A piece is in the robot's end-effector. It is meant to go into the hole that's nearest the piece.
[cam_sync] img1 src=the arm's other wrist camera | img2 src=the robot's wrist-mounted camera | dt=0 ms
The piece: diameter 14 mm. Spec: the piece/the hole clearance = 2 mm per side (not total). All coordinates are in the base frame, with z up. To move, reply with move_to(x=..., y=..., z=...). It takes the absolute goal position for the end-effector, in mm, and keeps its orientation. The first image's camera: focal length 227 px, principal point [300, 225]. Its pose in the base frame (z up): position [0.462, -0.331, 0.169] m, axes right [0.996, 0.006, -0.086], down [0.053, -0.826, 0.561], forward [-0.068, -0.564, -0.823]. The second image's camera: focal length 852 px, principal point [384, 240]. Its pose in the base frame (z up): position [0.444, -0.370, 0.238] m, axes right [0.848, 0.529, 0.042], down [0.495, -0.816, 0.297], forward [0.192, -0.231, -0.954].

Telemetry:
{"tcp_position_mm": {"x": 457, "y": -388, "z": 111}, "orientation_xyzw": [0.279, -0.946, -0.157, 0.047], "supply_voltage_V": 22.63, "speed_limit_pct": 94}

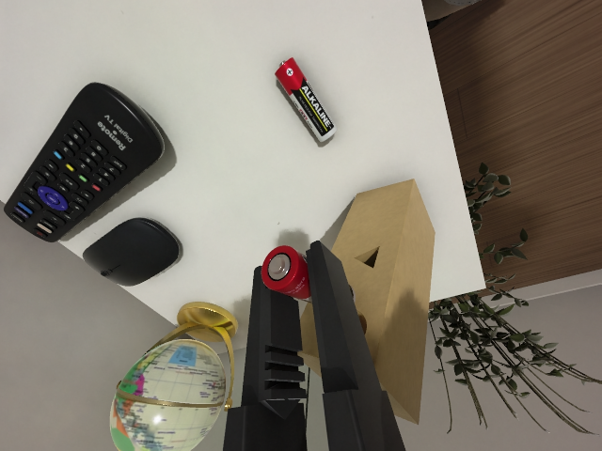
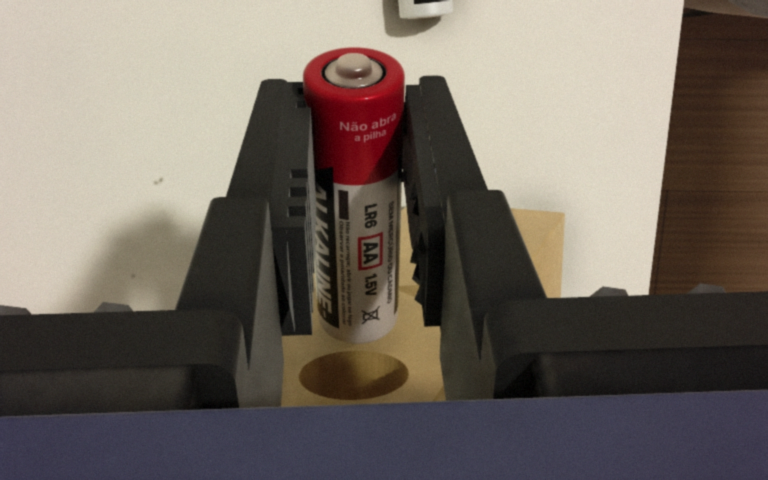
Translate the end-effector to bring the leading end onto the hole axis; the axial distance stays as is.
move_to(x=456, y=-389, z=123)

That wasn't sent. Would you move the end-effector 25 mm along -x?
move_to(x=432, y=-388, z=111)
